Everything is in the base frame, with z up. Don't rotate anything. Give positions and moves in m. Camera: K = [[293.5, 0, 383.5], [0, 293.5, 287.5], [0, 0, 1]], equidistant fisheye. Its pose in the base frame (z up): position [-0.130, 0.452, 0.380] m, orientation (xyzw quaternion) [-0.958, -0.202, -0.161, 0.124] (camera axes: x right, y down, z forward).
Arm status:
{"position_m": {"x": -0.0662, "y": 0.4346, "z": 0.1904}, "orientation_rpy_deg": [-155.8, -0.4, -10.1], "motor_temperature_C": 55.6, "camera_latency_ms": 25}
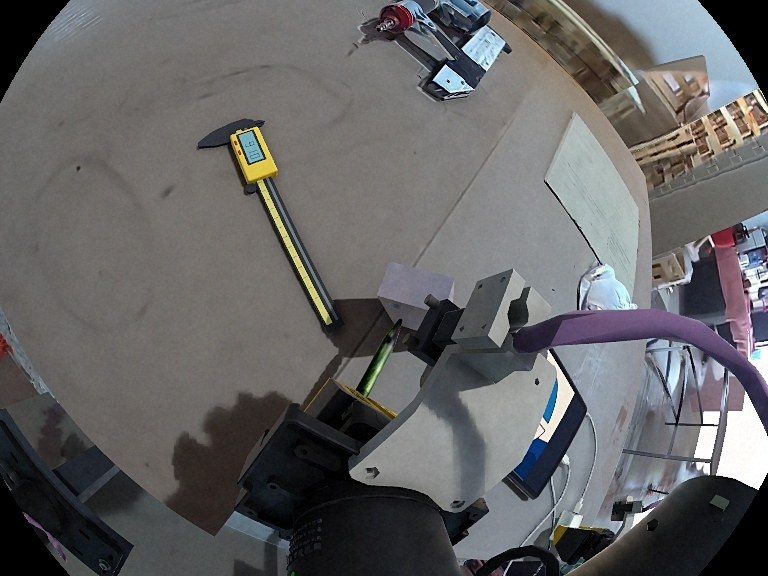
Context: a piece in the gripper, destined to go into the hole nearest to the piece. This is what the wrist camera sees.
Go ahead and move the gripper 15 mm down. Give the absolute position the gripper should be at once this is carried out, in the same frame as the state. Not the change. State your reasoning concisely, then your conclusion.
Now at {"x": -0.0662, "y": 0.4346, "z": 0.1904}
Move by {"x": 0.0000, "y": 0.0000, "z": -0.0150}
x: -0.0662 + 0.0000 = -0.0662
y: 0.4346 + 0.0000 = 0.4346
z: 0.1904 - 0.0150 = 0.1754
=> {"x": -0.0662, "y": 0.4346, "z": 0.1754}
